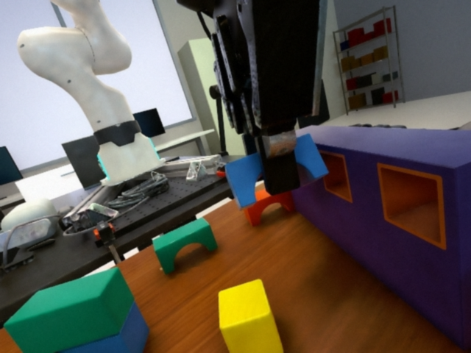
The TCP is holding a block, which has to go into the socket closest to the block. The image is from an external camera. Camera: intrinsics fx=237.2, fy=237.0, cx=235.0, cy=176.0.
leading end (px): (312, 158)
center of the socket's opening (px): (333, 174)
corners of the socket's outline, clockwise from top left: (319, 152), (342, 157), (350, 199), (326, 188)
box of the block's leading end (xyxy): [297, 132, 329, 182]
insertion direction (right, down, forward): [0.94, -0.33, 0.10]
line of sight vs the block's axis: 66.1°
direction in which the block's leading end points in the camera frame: [0.93, -0.35, 0.10]
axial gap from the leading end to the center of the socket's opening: 12.5 mm
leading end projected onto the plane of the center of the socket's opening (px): (328, 153)
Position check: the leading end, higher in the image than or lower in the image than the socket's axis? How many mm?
higher, 15.6 mm
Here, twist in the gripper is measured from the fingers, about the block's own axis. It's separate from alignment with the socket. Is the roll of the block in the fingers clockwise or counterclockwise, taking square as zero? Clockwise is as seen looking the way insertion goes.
counterclockwise
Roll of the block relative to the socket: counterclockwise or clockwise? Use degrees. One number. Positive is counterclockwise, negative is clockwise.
27.3
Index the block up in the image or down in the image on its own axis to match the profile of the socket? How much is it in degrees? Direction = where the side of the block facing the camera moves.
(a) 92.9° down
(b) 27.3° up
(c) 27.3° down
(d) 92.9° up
c
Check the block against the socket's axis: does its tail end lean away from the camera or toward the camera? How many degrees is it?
away, 0.3°
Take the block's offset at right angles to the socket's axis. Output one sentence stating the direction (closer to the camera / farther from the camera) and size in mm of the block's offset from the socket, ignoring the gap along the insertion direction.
The block is 3.6 mm closer to the camera.
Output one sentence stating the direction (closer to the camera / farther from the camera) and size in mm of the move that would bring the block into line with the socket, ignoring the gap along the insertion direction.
Move it 3.6 mm farther from the camera.
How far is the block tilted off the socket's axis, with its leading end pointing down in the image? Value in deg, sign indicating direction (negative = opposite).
-1.5
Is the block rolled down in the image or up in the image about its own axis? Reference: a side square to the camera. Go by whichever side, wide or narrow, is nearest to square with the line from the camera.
up
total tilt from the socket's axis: 1.5°
